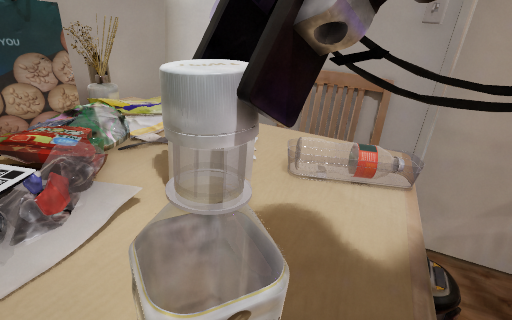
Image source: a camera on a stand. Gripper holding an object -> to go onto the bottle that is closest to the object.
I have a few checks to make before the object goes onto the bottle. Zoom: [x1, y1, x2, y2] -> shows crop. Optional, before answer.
[160, 50, 290, 180]
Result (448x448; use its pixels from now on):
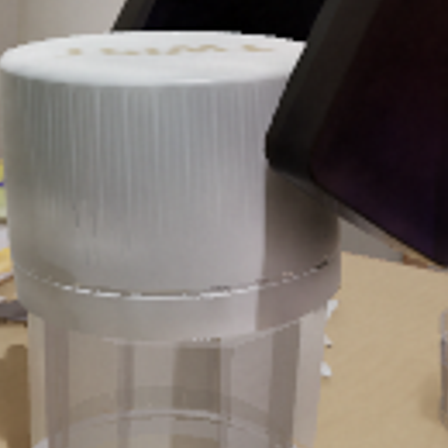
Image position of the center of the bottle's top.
[174, 300]
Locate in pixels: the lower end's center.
[181, 277]
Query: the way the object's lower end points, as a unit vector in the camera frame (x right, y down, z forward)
[-0.01, 0.90, 0.43]
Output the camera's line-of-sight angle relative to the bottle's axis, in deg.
70
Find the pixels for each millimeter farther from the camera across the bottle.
3.3
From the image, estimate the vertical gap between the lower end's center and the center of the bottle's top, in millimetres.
3
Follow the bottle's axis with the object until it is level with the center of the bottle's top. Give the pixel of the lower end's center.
[180, 306]
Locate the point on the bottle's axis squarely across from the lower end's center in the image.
[175, 271]
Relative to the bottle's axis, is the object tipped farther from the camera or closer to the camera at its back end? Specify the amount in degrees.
1 degree closer
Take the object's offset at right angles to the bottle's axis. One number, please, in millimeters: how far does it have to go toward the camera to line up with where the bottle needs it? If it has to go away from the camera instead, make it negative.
-2 mm
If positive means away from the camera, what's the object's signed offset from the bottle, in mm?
-2 mm
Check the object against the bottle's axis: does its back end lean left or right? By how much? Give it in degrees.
5 degrees left
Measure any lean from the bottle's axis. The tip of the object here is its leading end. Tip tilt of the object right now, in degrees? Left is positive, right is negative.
-5°
